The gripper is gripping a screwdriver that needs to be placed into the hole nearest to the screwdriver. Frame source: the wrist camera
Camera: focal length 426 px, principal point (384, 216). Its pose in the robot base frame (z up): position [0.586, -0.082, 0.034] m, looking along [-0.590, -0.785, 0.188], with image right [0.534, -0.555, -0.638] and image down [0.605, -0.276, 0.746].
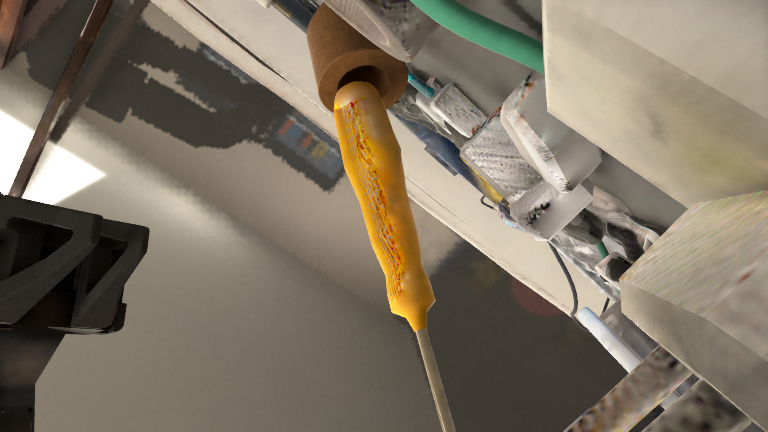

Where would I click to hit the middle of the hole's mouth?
(364, 86)

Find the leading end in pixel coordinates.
(354, 91)

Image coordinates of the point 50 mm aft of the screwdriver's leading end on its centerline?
(381, 194)

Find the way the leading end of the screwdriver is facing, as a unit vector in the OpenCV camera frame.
[-0.23, -0.87, 0.43]

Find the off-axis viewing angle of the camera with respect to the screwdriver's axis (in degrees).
48°

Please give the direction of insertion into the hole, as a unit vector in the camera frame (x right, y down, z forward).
[-0.23, -0.86, 0.46]

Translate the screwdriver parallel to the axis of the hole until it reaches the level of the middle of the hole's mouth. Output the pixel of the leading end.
(353, 89)

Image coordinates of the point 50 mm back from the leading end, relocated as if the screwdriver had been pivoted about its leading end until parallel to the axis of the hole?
(381, 191)

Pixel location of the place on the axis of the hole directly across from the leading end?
(364, 89)

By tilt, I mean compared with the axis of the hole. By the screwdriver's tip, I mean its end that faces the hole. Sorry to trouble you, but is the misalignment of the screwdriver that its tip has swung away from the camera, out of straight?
No

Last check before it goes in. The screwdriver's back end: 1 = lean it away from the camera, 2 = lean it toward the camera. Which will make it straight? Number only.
2

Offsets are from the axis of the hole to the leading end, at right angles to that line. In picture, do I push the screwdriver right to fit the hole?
Yes

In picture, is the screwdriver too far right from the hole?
No

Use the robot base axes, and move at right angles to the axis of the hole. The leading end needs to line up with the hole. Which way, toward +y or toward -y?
-y

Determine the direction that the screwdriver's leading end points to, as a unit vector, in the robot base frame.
[-0.90, 0.03, -0.43]

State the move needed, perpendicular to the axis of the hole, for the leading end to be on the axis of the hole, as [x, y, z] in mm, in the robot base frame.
[1.5, -2.3, -3.4]

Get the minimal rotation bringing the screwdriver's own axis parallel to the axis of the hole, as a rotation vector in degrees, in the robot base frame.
[-1, 1, 2]
